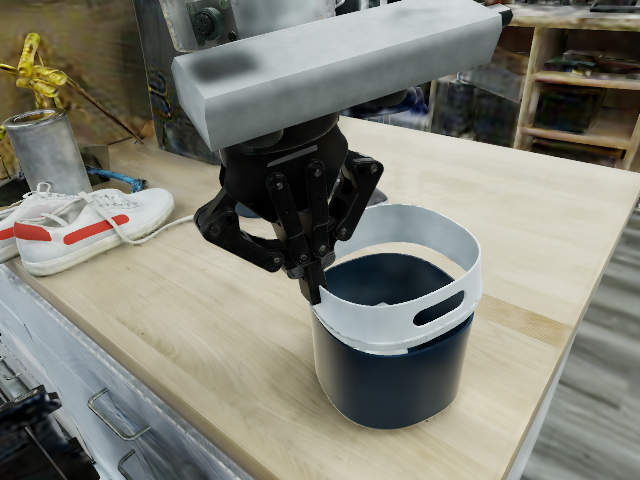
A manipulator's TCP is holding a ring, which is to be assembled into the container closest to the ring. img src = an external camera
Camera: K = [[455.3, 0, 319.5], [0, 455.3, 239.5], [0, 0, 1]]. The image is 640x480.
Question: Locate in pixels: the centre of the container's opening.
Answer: (388, 297)

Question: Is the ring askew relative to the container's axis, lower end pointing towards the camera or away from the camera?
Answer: away

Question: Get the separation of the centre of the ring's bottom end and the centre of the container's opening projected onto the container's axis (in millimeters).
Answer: 25.9 mm

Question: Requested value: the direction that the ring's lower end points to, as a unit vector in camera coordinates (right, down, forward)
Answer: [0.14, 0.84, 0.53]

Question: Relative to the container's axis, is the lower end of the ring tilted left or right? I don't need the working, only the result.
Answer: right

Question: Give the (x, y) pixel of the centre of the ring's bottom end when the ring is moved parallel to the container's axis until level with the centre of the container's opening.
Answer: (388, 312)

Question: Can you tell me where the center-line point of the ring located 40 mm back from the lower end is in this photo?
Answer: (386, 248)

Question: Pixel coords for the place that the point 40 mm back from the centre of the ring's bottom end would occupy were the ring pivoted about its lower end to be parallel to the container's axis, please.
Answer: (391, 247)

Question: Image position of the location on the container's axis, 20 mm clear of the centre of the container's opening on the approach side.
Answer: (389, 279)

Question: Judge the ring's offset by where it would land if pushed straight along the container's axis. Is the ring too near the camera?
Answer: Yes

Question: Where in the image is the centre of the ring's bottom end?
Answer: (389, 288)

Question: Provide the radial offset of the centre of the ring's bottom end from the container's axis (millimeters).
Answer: 20.7 mm
